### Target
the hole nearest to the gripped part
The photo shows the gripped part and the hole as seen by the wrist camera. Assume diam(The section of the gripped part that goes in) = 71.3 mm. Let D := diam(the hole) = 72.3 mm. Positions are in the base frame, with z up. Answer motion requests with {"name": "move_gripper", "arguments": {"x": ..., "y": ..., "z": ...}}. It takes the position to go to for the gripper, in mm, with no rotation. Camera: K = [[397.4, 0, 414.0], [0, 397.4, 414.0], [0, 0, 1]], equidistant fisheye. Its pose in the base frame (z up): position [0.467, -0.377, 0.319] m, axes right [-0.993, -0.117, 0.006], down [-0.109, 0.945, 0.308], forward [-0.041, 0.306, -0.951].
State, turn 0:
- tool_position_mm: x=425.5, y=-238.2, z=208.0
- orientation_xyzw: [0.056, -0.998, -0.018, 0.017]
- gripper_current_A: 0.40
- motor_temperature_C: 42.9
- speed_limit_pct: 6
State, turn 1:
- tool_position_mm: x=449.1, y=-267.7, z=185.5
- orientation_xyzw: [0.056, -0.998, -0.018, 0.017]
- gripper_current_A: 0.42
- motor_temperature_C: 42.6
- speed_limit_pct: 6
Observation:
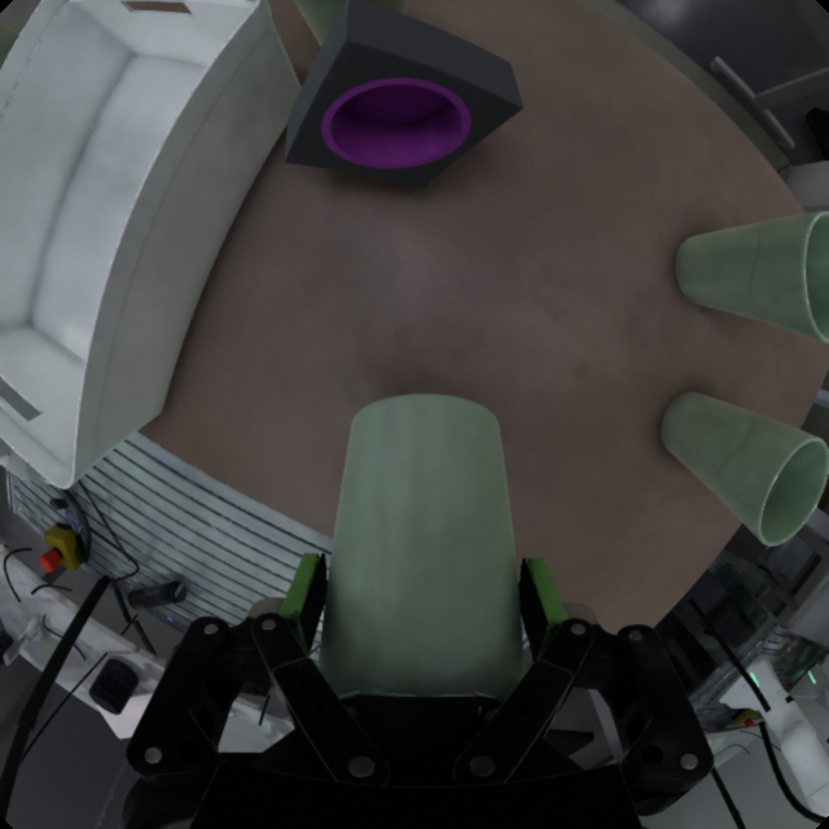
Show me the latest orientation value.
[0.056, -0.998, -0.018, 0.017]

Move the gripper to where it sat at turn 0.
{"name": "move_gripper", "arguments": {"x": 425.5, "y": -238.2, "z": 208.0}}

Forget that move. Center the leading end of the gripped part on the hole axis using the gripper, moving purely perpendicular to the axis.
{"name": "move_gripper", "arguments": {"x": 453.7, "y": -267.0, "z": 186.0}}

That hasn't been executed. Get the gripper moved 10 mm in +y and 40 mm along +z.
{"name": "move_gripper", "arguments": {"x": 449.1, "y": -257.7, "z": 225.5}}
